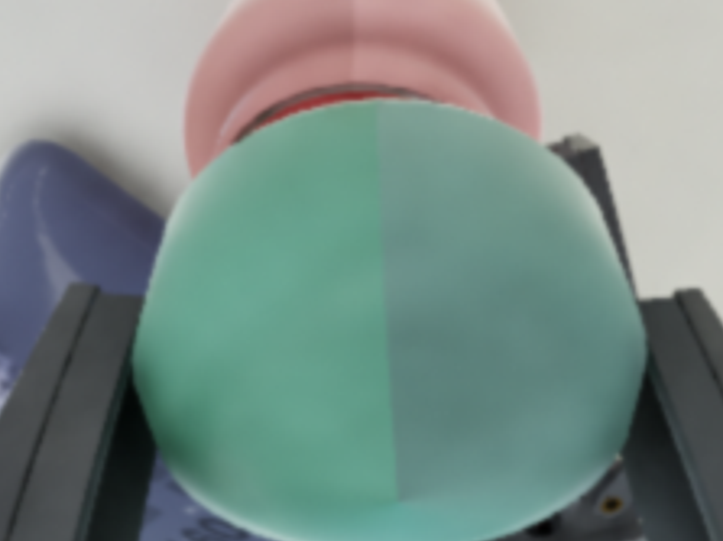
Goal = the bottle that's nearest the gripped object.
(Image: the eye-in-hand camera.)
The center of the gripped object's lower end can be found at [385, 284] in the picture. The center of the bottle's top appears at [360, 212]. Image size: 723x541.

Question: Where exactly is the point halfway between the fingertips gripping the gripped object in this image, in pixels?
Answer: [387, 308]

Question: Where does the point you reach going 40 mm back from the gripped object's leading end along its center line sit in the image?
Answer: [398, 496]

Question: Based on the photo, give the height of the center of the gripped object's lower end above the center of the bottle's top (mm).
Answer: 15.2 mm

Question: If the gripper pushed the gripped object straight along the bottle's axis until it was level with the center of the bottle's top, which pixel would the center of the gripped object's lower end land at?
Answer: [383, 229]

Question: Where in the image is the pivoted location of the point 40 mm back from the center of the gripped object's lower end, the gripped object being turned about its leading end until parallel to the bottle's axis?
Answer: [396, 495]

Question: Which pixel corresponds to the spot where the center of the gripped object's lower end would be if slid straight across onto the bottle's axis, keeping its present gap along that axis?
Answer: [360, 267]

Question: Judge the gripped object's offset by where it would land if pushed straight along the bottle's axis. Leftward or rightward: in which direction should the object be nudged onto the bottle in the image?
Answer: Leftward

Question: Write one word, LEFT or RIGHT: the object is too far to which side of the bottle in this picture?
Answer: RIGHT

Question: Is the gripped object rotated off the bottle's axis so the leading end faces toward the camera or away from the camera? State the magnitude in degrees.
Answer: toward, 0.2 deg

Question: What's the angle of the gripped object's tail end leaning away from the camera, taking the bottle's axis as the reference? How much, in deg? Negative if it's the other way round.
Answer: 0.2

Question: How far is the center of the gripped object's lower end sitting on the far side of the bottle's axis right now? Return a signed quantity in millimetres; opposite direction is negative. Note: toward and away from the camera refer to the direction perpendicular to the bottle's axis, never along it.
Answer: 3.9

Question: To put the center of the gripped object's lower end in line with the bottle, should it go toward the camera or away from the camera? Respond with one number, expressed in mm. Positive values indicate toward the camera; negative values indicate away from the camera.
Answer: 3.9
